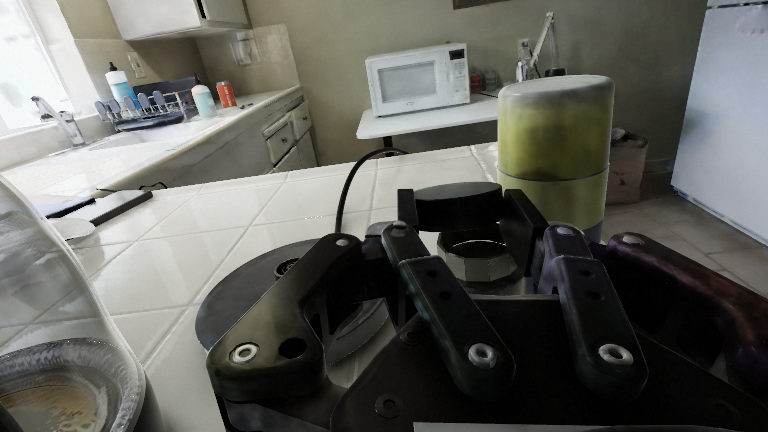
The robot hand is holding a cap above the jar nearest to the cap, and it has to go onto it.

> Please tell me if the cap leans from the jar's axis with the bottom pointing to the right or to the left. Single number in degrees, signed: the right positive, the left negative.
2
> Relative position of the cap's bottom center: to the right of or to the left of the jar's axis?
Left
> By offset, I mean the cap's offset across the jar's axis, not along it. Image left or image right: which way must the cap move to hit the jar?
Image right
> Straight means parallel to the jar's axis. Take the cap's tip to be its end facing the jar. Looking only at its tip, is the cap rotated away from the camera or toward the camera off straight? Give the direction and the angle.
Toward the camera, 13°
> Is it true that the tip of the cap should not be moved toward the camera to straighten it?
Yes
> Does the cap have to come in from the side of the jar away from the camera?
Yes
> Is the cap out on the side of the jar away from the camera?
Yes
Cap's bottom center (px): (455, 219)
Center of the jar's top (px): (477, 238)
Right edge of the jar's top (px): (521, 235)
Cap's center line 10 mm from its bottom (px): (452, 199)
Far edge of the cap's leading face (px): (455, 209)
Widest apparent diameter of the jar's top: 83 px
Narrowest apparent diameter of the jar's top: 40 px
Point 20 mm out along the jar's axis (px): (475, 199)
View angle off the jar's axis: 60°
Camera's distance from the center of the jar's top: 18.2 cm
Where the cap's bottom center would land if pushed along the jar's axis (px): (456, 236)
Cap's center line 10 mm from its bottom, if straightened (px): (453, 200)
